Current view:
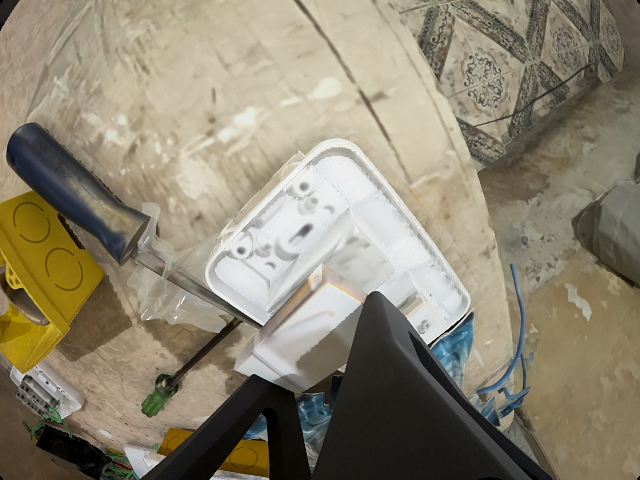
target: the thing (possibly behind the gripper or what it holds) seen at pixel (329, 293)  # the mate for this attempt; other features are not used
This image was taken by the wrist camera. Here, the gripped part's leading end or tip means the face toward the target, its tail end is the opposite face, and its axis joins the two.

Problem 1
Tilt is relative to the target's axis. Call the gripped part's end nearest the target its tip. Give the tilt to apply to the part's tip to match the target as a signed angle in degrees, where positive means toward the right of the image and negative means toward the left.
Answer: -6°
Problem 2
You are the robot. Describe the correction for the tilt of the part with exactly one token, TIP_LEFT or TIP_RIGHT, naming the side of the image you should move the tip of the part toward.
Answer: TIP_LEFT
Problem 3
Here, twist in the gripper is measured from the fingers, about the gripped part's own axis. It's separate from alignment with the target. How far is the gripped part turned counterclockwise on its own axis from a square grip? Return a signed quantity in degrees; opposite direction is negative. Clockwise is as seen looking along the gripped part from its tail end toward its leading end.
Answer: 7
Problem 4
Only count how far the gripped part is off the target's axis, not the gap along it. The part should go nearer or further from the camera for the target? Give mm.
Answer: Nearer, 1.3 mm.
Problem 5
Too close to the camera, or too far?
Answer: Too far.
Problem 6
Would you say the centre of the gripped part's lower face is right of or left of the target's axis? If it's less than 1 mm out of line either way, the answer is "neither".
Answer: left
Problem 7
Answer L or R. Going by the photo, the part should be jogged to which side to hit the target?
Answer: R
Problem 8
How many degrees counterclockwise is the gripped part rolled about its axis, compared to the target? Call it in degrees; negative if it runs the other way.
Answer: 8
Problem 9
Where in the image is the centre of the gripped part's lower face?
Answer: (309, 336)
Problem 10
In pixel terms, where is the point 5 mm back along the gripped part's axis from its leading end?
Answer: (309, 348)
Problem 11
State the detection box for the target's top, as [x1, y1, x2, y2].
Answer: [263, 231, 397, 341]
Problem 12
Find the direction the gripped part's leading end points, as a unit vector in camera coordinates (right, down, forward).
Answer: [-0.01, -0.44, 0.90]
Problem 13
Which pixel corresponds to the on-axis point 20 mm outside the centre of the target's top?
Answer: (338, 332)
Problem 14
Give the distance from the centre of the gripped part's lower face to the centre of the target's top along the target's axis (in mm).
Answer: 18.3 mm
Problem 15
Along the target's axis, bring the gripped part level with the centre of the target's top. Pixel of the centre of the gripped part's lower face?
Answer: (305, 300)
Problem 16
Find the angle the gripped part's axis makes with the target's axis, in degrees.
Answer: 6 deg
